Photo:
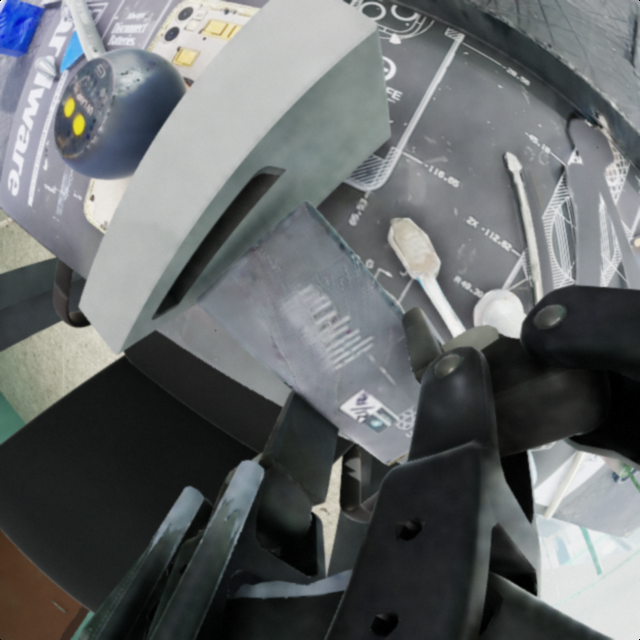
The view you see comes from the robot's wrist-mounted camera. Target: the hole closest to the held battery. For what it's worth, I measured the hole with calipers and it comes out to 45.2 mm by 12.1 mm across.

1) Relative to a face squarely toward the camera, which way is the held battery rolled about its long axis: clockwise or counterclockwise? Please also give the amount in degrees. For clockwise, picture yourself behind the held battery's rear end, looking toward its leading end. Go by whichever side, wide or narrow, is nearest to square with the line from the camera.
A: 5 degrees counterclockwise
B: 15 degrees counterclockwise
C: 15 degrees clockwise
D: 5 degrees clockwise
B
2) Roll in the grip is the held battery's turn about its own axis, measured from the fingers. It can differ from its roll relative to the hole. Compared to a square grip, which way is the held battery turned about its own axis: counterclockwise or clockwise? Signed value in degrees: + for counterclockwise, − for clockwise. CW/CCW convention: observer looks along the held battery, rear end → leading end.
-7
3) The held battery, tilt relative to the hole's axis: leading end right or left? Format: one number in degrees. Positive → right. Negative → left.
0
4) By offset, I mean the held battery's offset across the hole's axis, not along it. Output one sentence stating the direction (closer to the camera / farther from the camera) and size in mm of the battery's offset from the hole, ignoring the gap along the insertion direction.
The battery is 12.5 mm farther from the camera.
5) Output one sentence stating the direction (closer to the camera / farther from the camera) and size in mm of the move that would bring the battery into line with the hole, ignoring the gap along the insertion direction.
Move it 12.5 mm closer to the camera.
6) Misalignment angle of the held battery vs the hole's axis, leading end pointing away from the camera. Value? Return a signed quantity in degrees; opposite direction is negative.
-12
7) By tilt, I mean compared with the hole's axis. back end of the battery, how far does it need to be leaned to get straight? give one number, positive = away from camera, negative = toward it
-12°
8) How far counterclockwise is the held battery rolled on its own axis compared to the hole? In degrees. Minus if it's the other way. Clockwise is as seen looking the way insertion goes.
-11
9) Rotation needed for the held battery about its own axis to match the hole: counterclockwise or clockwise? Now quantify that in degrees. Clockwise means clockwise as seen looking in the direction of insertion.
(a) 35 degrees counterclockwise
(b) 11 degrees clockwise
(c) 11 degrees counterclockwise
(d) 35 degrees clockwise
c
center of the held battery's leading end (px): (246,249)
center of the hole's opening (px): (207,250)
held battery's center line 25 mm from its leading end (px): (307,313)
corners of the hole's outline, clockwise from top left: (257,172), (280,175), (179,302), (151,318)
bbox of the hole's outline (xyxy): [151, 172, 280, 318]
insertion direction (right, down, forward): [-0.69, -0.72, -0.12]
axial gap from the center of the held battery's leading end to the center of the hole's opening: 3.5 mm
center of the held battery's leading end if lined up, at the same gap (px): (217,260)
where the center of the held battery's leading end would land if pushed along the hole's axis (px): (237,240)
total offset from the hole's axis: 14.3 mm
